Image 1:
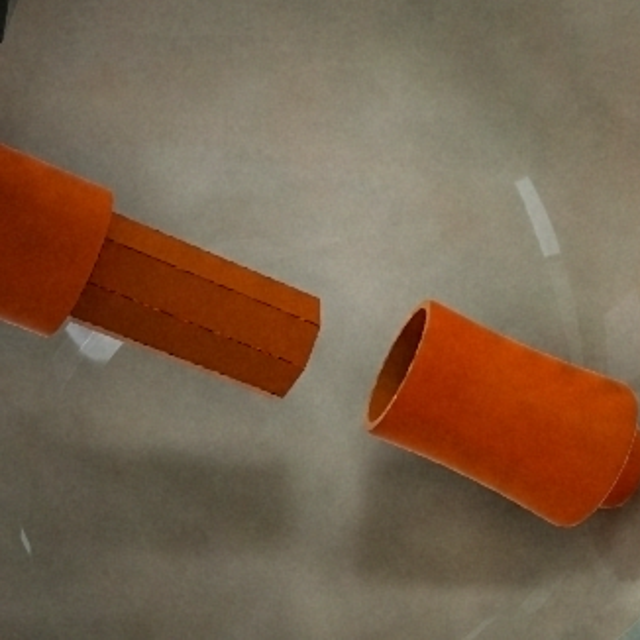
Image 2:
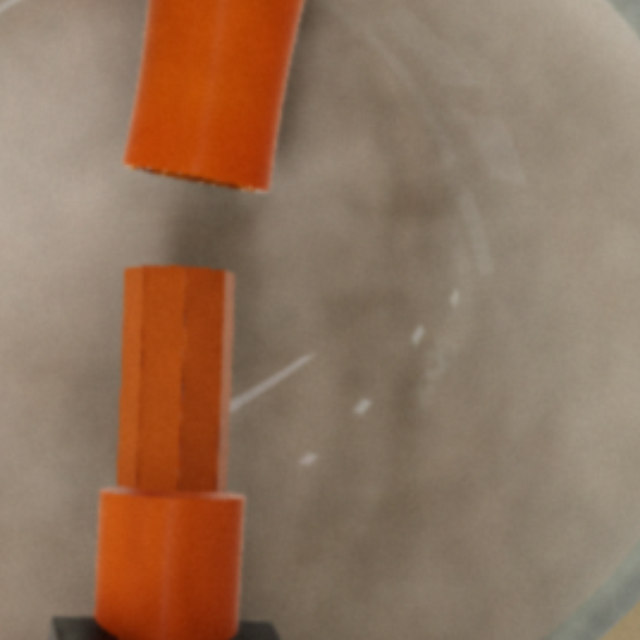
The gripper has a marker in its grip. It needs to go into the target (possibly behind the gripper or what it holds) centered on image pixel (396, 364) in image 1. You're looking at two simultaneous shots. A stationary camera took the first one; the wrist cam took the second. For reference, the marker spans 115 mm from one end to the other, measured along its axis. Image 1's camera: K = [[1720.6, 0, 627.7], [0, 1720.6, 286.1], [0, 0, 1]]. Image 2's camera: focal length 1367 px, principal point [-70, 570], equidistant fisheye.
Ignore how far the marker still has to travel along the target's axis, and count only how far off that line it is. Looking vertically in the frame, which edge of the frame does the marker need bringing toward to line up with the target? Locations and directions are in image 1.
The top edge
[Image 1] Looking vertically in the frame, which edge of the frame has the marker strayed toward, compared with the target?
The bottom edge
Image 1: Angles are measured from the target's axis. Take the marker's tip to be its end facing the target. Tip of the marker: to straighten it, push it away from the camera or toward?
Toward
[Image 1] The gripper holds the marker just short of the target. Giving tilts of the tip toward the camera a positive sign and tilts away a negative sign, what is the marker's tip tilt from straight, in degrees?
-11°
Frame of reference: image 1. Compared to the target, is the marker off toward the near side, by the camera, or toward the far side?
Toward the far side, 4 mm.
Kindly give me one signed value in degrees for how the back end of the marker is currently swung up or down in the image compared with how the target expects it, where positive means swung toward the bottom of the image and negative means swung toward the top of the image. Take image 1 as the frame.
+3°
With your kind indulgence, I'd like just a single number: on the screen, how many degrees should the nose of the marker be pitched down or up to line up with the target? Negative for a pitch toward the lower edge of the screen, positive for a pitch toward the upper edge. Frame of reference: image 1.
-3°
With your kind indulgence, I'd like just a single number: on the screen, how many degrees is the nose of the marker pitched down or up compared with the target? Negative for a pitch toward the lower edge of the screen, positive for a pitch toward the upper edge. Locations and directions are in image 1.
+3°
